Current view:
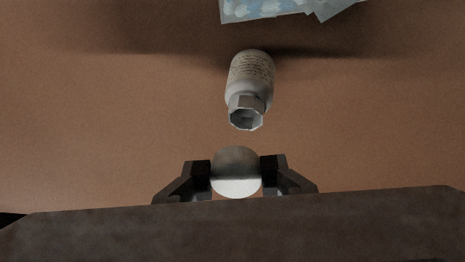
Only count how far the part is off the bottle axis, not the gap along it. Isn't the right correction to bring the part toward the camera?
Yes
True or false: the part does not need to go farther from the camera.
True
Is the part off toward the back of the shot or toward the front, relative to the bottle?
Toward the back
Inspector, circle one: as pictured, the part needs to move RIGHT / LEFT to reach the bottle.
Right
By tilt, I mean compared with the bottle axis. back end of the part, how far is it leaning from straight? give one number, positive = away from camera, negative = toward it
-16°
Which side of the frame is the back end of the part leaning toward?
Right
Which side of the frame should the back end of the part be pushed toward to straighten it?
Left
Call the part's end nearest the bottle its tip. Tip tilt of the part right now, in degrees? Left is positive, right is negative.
+5°
